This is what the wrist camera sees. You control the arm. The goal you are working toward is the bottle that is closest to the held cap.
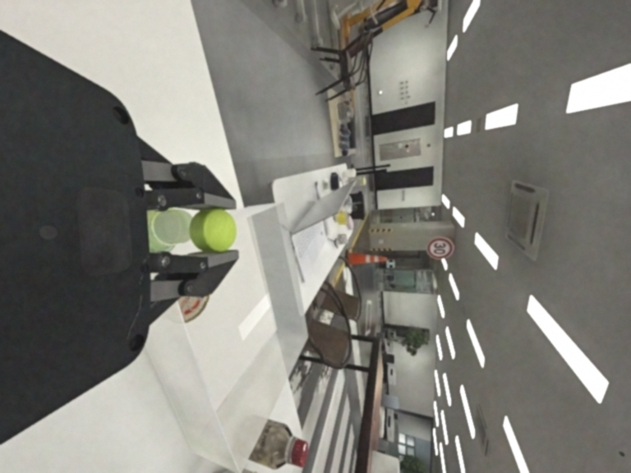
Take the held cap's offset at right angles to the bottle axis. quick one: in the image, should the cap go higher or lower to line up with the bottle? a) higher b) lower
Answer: a

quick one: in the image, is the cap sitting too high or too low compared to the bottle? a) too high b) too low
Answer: b

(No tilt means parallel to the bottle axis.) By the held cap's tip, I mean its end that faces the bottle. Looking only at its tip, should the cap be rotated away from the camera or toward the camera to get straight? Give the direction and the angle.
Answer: Toward the camera, 3.0°

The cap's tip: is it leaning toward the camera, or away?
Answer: away

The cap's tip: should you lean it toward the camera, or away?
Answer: toward

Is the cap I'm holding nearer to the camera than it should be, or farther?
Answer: It's nearer than it should be.

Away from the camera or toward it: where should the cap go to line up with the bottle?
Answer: Away from it

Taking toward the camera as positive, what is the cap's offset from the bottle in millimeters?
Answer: 2.0 mm
